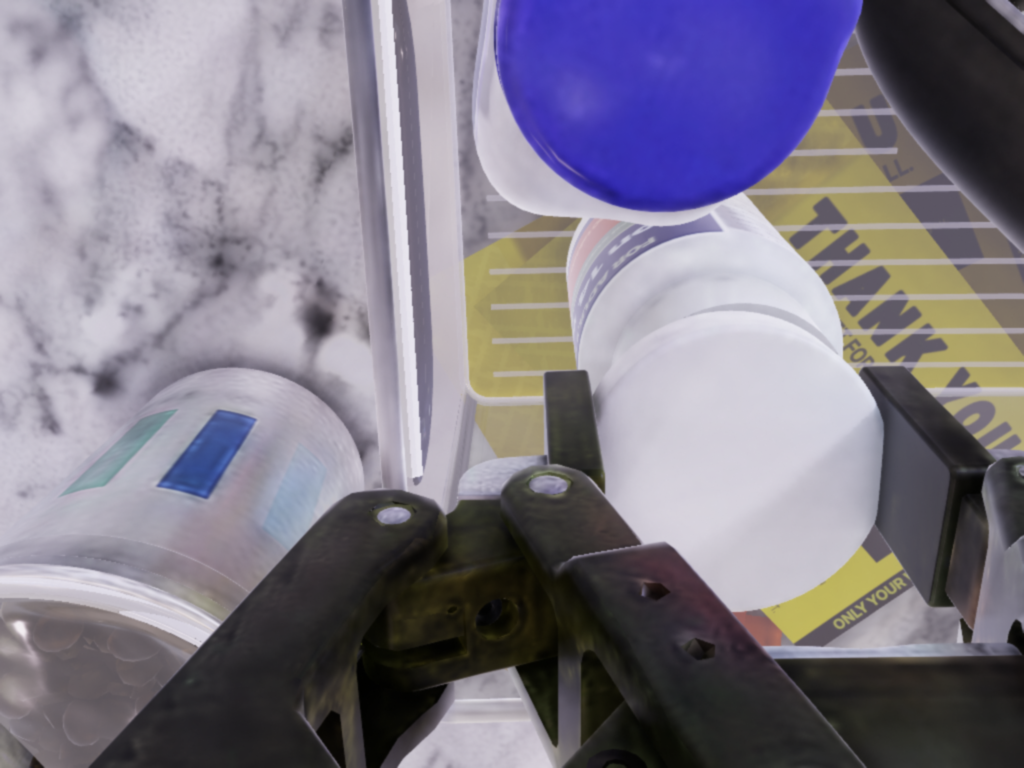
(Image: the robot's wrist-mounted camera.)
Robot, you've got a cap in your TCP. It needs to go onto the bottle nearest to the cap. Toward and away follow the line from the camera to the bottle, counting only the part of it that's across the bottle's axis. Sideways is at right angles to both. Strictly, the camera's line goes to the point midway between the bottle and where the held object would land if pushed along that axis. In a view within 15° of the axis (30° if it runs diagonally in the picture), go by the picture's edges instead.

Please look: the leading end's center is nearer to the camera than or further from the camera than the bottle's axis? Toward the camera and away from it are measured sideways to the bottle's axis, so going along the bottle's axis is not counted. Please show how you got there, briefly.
Leading end at (722, 452), bottle at (734, 413)
Gap along the axis ≈ 16.1 mm
Pushed straight on, it lands at (707, 409)
Its miss has a component of 13.1 px nearer to the camera
Scale that way ≈ 5.09 px/mm
Offset = 13.1 / 5.09 = 2.6 mm
So: Nearer
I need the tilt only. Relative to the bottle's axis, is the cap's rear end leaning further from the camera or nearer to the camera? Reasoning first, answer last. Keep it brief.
If it were straight, the cap would be seen about 29° from end-on
It's seen about 22° from end-on
Its rear end leans 29 - 22 = 7° nearer to the camera, so its leading end points further from the camera
So: Nearer
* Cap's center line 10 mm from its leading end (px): (734, 474)
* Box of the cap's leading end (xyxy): [578, 310, 867, 583]
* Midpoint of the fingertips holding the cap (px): (716, 418)
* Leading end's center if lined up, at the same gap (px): (752, 455)
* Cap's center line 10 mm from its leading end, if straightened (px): (734, 482)
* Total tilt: 8°
